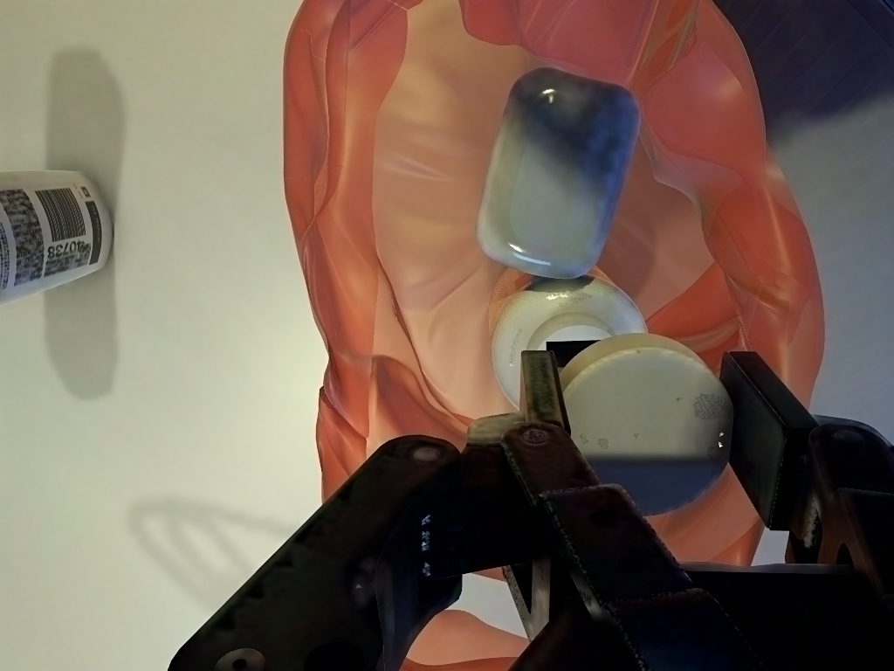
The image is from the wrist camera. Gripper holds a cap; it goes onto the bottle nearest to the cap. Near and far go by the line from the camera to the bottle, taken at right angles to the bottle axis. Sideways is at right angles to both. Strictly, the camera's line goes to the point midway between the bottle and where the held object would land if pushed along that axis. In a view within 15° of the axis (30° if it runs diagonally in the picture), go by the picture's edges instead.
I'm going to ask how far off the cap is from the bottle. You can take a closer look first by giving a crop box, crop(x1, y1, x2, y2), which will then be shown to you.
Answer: crop(350, 180, 720, 550)
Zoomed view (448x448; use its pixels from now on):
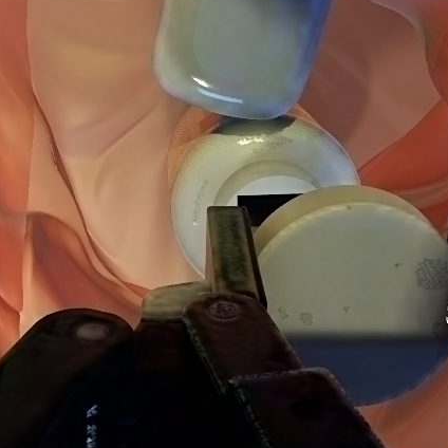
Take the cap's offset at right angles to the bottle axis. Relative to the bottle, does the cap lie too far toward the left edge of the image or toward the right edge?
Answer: It lies too far toward the right edge.
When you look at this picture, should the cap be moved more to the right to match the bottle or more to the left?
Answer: left
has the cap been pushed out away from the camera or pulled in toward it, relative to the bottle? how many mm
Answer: pulled in toward the camera, 8.5 mm
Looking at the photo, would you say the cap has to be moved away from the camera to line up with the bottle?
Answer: Yes
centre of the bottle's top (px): (277, 232)
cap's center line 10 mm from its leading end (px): (353, 307)
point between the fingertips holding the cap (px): (341, 253)
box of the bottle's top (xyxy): [218, 175, 336, 287]
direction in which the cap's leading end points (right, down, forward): [0.05, -0.28, 0.96]
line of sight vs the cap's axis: 25°
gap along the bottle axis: 69.5 mm
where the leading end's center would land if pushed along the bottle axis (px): (287, 192)
